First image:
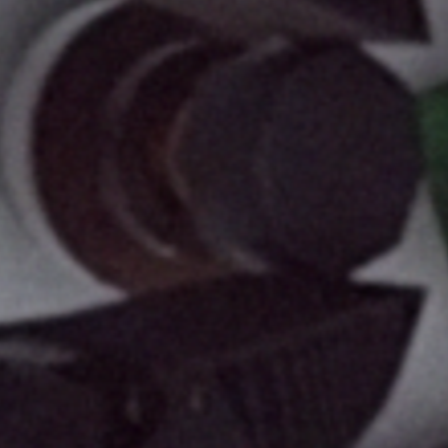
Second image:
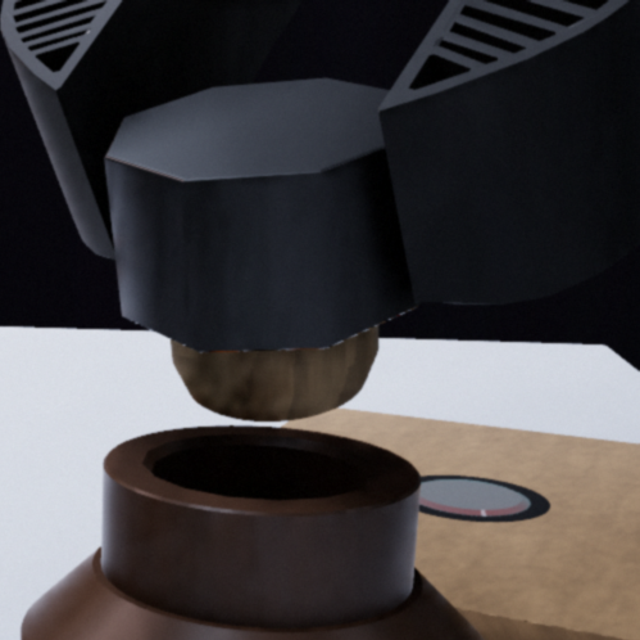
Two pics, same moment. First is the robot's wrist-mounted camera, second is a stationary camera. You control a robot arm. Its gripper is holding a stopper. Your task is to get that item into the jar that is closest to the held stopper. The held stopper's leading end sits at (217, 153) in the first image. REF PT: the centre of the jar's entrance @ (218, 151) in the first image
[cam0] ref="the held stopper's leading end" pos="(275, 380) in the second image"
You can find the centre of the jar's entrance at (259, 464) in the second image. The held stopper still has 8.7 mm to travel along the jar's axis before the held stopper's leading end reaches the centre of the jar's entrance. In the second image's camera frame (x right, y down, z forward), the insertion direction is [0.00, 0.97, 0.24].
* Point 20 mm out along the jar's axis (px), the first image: (268, 157)
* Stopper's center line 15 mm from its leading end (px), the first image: (281, 157)
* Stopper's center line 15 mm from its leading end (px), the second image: (268, 253)
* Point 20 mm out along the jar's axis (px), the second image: (267, 282)
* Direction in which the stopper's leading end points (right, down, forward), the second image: [0.15, 0.87, 0.46]
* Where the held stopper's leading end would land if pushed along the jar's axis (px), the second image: (271, 457)
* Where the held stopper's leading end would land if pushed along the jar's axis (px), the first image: (197, 151)
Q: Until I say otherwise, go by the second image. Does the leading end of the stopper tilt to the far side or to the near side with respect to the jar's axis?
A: Far side
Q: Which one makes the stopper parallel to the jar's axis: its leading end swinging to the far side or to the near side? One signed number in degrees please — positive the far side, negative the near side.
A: -15
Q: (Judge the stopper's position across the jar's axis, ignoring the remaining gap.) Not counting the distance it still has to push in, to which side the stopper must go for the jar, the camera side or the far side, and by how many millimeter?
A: To the camera side, 3 mm.
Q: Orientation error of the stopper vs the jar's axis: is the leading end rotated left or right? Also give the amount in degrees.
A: 5 degrees right
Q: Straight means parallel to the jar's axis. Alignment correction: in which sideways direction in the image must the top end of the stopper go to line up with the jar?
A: Right
